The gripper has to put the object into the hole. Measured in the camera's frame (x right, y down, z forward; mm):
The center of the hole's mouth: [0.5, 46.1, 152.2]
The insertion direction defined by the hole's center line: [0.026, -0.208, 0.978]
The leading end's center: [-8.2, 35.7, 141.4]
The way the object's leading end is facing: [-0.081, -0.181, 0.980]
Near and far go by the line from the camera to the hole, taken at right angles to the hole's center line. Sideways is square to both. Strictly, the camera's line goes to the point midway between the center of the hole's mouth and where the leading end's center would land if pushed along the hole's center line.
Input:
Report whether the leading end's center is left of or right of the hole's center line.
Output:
left
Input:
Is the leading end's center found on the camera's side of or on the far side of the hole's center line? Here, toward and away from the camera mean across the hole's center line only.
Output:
camera's side
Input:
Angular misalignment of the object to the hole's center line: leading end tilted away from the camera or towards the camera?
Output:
away
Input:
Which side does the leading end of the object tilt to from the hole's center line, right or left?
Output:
left
